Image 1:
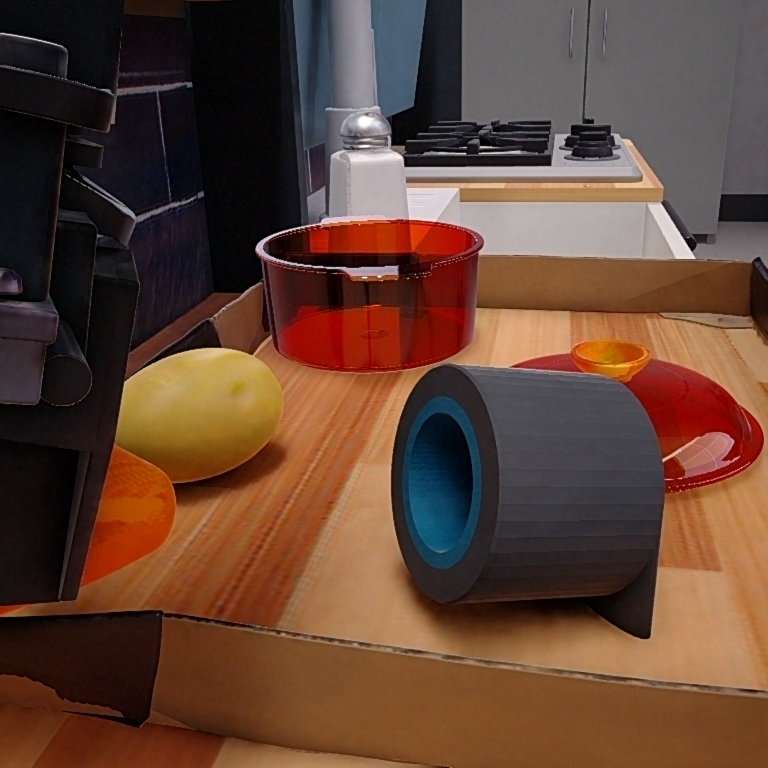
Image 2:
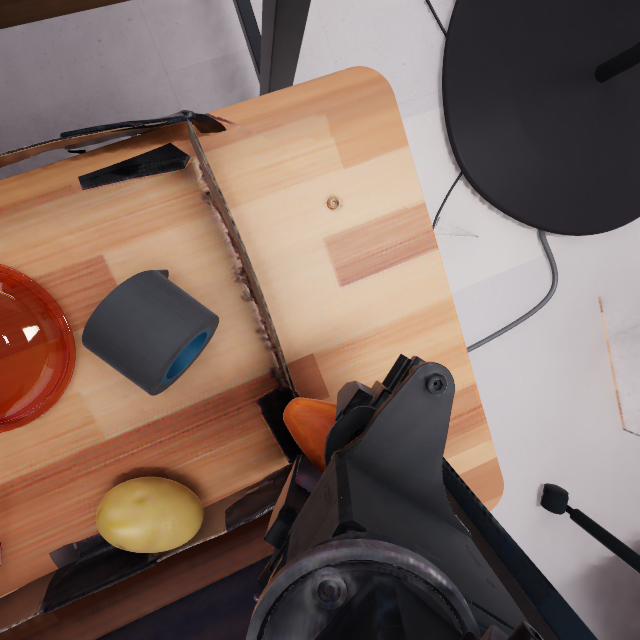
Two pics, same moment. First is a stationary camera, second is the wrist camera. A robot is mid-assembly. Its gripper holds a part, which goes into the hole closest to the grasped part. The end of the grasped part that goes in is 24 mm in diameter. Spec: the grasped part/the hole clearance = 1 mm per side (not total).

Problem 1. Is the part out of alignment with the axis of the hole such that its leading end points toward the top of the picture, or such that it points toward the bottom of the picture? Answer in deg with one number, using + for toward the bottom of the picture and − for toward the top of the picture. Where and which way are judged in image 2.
+3
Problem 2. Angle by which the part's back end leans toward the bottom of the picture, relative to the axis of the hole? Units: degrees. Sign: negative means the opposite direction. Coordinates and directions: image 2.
-3
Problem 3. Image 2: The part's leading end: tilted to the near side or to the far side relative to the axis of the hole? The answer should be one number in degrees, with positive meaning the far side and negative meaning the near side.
+3
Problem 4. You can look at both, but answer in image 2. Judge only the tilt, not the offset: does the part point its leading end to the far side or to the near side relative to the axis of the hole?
far side
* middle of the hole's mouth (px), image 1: (438, 481)
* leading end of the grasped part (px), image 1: (174, 509)
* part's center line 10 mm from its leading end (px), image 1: (108, 509)
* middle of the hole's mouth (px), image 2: (187, 355)
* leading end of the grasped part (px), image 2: (286, 405)
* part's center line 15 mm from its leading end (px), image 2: (313, 424)
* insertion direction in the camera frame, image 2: [-0.80, -0.60, -0.02]
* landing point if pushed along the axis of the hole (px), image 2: (199, 341)
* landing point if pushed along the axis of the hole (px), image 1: (454, 508)
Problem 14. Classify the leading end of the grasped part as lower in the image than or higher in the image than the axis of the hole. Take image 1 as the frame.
lower
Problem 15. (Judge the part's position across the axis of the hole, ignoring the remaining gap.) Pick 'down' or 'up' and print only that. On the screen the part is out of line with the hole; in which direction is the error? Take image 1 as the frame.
down
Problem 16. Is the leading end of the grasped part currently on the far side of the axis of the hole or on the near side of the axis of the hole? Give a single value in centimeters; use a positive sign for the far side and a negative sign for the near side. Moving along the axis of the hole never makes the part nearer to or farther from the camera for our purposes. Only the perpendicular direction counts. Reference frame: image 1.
-0.6
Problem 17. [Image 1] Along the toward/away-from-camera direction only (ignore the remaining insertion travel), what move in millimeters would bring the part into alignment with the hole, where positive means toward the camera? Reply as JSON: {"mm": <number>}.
{"mm": -6}
